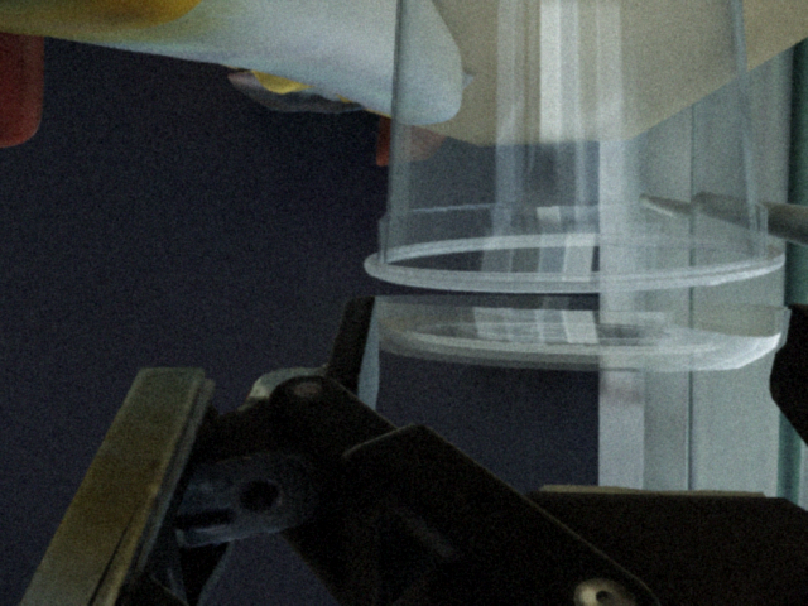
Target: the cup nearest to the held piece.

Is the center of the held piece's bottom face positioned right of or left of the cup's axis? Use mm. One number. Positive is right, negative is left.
-0.1
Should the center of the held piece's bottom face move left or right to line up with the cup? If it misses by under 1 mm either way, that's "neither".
neither
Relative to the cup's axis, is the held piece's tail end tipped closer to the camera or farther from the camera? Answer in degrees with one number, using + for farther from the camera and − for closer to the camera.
-7.6
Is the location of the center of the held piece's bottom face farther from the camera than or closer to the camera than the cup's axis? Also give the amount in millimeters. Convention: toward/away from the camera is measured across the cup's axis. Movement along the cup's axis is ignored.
Hard to tell from this view: probably between 8.0 mm closer and 3.0 mm farther. A closer look or another angle would help.
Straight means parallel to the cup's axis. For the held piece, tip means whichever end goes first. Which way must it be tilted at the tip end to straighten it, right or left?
left
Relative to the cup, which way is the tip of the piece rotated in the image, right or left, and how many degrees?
Right, 1.8 degrees
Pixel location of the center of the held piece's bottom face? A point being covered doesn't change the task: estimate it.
(562, 301)
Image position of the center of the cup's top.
(562, 264)
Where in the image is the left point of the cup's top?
(370, 267)
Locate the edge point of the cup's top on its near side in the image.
(562, 295)
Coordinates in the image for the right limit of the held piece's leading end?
(784, 306)
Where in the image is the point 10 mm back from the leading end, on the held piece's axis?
(561, 343)
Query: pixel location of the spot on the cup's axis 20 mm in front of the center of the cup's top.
(563, 347)
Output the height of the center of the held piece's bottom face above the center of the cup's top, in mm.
8.7 mm
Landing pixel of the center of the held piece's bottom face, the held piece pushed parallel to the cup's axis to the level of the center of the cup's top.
(562, 264)
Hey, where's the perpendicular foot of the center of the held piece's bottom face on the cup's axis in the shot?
(562, 300)
